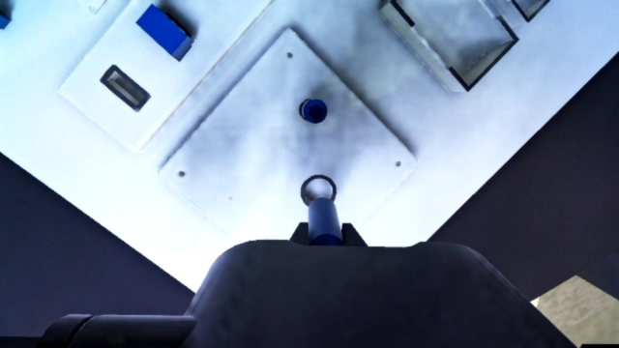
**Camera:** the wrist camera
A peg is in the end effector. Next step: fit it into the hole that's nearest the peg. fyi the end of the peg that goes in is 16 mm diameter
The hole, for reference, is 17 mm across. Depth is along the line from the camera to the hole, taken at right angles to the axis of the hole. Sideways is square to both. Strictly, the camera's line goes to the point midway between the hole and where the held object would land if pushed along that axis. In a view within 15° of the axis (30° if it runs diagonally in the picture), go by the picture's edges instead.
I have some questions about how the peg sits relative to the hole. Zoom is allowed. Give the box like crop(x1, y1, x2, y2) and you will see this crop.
crop(260, 120, 380, 240)
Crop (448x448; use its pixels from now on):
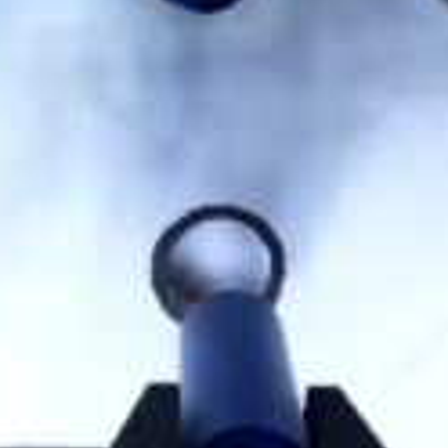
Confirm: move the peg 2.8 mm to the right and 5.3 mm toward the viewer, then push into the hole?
No. Tilt the peg's back end 7 degrees to the right, pivoting on its leading end. Then make that move, and slide it straight in.
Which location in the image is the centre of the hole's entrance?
(219, 270)
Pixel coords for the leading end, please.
(231, 339)
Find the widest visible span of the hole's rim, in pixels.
106
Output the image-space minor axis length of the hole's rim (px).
100
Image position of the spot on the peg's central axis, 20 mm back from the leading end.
(236, 391)
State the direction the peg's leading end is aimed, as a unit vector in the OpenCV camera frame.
[0.00, -0.25, 0.97]
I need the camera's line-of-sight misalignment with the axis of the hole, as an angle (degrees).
18
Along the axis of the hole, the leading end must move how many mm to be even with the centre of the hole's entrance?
16.4 mm
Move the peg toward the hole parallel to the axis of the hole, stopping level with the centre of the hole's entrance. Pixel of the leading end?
(217, 306)
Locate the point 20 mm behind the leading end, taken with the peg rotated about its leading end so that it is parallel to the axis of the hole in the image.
(253, 387)
